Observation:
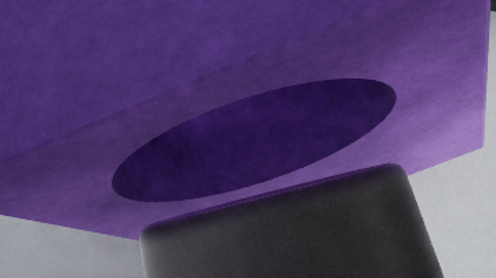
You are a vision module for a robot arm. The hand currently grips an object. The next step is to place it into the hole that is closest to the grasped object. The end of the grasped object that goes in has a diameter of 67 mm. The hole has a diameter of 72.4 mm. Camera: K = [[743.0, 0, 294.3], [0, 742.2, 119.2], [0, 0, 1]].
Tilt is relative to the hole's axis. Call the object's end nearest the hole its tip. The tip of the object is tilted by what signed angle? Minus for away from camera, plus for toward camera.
+14°
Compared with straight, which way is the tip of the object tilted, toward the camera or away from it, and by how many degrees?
Toward the camera, 14°
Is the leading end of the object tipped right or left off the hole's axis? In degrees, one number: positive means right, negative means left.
4
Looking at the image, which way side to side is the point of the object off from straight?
Right
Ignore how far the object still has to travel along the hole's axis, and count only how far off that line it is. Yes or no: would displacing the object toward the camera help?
No
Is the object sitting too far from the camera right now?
No
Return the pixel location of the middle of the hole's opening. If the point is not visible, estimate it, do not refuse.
(258, 147)
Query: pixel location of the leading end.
(270, 193)
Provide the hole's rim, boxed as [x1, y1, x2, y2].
[112, 78, 395, 201]
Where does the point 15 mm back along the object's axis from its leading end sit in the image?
(286, 257)
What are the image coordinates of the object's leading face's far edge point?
(272, 190)
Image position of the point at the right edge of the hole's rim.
(395, 101)
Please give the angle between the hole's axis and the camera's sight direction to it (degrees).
74 degrees
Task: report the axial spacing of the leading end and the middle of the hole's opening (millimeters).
14.4 mm
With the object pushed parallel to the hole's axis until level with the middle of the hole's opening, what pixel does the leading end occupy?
(251, 135)
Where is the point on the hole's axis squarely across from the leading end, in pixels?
(276, 201)
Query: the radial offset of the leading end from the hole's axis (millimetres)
10.9 mm
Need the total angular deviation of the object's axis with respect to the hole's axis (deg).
14 degrees
